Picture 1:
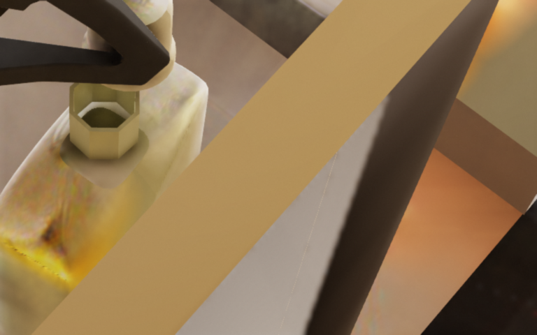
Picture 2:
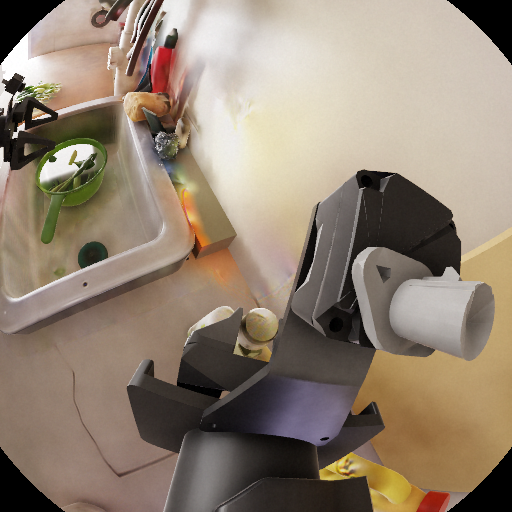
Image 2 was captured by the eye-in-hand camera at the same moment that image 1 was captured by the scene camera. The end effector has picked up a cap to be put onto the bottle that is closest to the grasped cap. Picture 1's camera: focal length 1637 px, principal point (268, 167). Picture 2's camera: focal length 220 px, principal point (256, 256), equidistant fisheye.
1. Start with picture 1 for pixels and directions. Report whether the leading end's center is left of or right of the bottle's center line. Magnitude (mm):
right, 7.3 mm
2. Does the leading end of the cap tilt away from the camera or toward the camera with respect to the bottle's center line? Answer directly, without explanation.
toward
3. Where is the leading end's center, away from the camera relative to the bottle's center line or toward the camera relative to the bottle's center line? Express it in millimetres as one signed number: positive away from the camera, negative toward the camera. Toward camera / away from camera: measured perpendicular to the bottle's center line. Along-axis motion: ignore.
8.0
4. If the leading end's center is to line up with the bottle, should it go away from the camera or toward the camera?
toward
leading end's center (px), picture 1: (128, 55)
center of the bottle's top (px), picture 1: (104, 100)
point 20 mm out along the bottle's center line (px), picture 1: (105, 71)
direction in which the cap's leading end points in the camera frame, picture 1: [-0.10, 0.60, 0.80]
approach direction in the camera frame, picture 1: [-0.10, 0.41, 0.91]
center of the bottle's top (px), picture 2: (251, 344)
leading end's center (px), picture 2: (253, 331)
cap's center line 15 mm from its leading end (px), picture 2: (258, 328)
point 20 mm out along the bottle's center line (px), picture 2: (261, 343)
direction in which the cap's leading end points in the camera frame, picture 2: [-0.23, 0.50, 0.83]
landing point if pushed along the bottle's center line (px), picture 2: (245, 334)
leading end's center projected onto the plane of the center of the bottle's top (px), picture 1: (127, 79)
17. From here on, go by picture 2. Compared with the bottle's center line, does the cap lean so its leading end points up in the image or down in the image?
down
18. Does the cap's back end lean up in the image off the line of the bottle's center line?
yes
